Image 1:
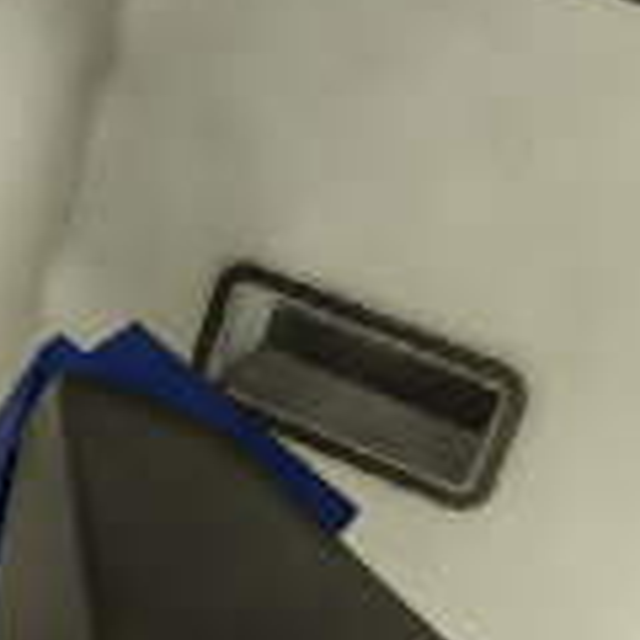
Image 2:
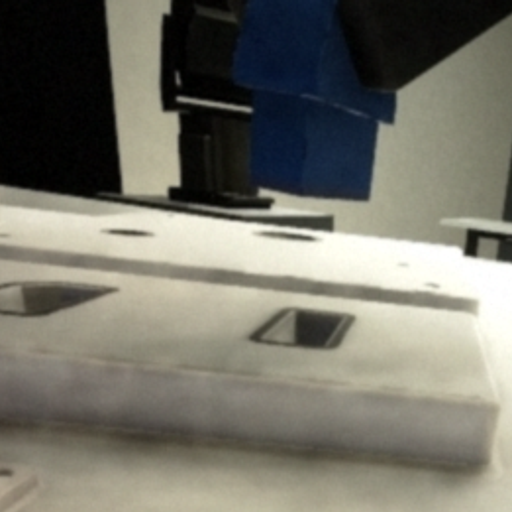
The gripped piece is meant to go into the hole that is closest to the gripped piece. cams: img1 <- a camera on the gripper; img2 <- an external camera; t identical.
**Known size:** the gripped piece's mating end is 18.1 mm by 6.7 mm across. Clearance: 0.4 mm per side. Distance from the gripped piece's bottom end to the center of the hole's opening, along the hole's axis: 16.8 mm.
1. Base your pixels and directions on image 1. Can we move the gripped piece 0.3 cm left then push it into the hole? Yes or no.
No. That move goes the wrong way. Tilt the gripped piece's tail end 3 deg up in the image, pivoting on its leading end. Twist it 18 deg counterclockwise, as seen from its tail end. Shift the gripped piece 0.3 cm right. Then slide it straight in.
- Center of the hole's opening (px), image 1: (350, 385)
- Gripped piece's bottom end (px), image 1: (218, 450)
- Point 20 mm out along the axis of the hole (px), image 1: (252, 472)
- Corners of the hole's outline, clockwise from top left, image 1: (240, 284), (502, 391), (463, 489), (210, 380)
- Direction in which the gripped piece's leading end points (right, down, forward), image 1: [0.46, -0.32, 0.83]
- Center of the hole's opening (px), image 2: (307, 326)
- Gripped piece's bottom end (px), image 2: (314, 194)
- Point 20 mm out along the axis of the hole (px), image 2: (311, 165)
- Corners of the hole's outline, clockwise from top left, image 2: (262, 339), (294, 310), (344, 315), (323, 345)
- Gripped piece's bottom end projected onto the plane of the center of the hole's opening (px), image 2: (310, 332)
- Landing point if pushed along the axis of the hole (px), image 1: (303, 381)
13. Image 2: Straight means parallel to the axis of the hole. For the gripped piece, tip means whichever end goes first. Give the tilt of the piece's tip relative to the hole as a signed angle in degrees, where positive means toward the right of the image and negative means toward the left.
-4°
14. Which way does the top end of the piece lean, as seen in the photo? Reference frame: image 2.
Right
